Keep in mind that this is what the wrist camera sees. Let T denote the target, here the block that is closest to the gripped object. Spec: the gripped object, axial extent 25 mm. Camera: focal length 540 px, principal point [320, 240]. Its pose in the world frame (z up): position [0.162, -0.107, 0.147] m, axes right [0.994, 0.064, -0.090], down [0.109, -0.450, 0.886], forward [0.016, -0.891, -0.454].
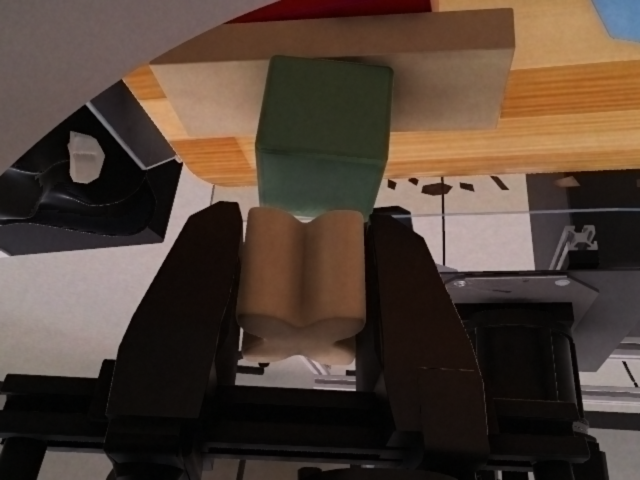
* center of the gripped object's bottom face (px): [304, 239]
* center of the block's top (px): [316, 191]
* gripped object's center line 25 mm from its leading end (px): [299, 342]
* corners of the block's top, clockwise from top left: [253, 147], [387, 162], [368, 226], [258, 214]
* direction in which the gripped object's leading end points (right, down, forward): [0.02, -0.83, 0.56]
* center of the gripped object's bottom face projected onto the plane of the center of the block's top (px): [310, 190]
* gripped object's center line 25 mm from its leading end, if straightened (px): [291, 347]
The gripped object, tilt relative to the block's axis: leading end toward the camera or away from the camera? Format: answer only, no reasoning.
away
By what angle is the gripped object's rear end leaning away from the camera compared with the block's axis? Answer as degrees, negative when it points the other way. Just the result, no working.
-7.5
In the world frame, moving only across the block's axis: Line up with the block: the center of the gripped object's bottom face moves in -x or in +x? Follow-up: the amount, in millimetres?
+x, 1.6 mm
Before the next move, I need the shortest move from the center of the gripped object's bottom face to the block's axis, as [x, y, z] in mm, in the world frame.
[1.6, -0.2, 0.0]
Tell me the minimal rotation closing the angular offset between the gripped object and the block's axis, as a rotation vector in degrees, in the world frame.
[7, -3, 0]
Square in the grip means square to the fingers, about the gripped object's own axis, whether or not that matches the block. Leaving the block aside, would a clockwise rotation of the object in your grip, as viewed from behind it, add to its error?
No
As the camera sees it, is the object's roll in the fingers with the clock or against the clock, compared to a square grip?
against the clock
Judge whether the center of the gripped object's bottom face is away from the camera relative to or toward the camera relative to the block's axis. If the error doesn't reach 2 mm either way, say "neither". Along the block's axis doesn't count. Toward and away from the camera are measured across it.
neither
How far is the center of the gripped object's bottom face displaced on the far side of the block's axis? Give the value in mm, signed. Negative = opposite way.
-0.2
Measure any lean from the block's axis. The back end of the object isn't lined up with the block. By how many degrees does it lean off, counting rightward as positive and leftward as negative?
+3.3°
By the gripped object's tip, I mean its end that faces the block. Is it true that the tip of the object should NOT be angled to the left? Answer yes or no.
yes
